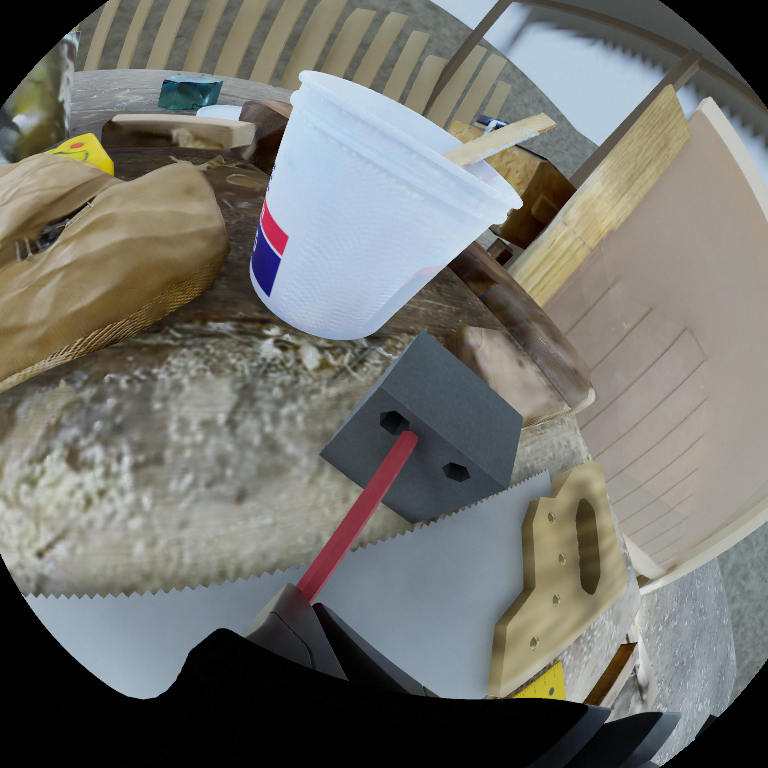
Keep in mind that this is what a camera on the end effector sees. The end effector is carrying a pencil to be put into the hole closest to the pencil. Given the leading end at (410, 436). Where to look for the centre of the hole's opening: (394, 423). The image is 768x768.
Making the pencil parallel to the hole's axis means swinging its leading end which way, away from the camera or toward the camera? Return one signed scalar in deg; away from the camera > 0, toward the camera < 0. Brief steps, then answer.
Leading end at (410, 436)
50 mm back along its center line: (319, 572)
If it were straight, that would be at (329, 575)
The difference has a component of 3.5 px away from the camera
At about 0.67 px/mm, that's 3.5 / 0.67 = 5.2 mm
Its tail end leans asin(5.2 / 50) = 6° that way, so its leading end points toward the camera
=> 6
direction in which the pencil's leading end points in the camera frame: [0.49, -0.62, 0.61]
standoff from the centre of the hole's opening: 1.5 mm
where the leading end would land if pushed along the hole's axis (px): (412, 433)
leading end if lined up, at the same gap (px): (392, 426)
